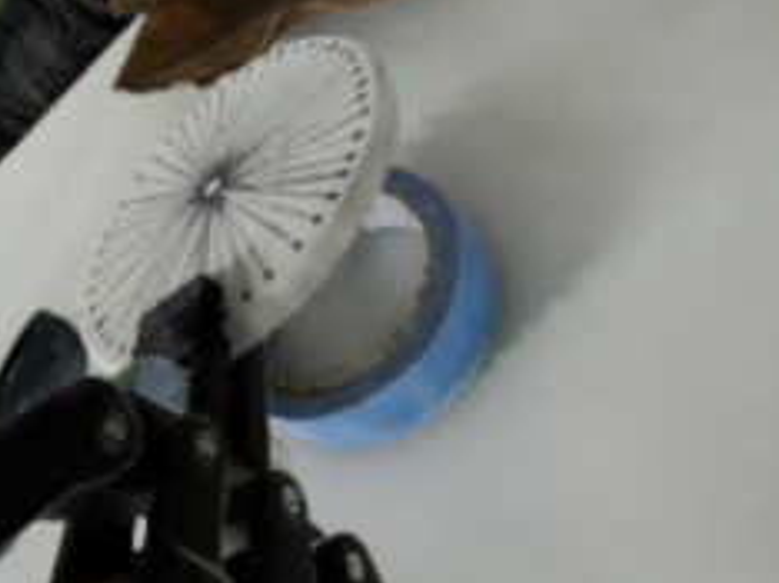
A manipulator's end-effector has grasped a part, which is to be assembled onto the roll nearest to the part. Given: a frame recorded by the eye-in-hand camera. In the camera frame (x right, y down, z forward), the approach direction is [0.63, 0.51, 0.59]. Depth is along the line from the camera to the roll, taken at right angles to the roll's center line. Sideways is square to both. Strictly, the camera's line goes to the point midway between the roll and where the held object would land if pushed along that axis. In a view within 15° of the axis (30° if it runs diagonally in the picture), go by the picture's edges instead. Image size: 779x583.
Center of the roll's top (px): [324, 281]
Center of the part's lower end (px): [231, 206]
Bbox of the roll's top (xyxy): [215, 164, 458, 420]
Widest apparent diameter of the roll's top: 285 px
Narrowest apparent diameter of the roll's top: 205 px
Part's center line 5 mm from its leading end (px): [218, 195]
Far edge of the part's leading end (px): [174, 159]
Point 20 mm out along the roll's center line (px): [289, 253]
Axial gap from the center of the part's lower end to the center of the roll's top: 61 mm
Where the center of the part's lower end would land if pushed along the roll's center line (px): [353, 306]
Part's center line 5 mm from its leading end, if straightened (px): [219, 196]

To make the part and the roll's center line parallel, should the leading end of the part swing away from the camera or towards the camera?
Away

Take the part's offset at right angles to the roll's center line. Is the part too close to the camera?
Yes.

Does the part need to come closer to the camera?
No.

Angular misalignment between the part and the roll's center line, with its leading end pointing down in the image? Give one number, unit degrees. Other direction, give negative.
1
